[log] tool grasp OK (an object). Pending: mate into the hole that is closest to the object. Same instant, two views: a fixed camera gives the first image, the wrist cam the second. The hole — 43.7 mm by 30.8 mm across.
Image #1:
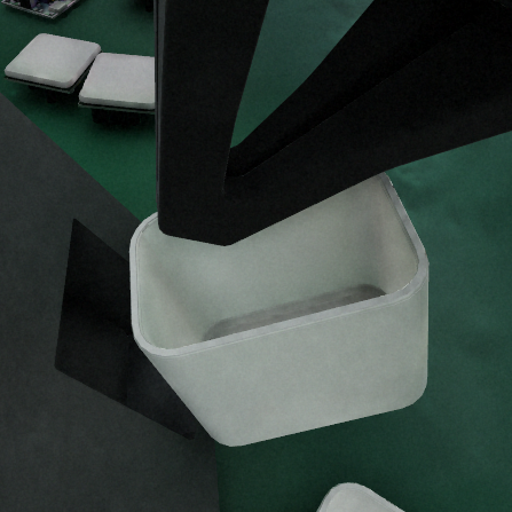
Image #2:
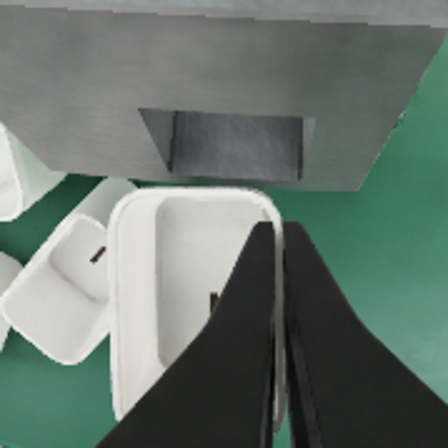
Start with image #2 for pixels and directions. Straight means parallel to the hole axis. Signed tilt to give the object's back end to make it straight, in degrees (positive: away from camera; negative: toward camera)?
-14°
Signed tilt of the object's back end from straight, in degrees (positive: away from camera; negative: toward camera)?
+14°
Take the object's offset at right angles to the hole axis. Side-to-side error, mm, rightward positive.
-4.6 mm
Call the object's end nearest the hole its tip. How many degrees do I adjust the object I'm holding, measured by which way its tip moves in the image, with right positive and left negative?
5°
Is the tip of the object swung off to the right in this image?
No.
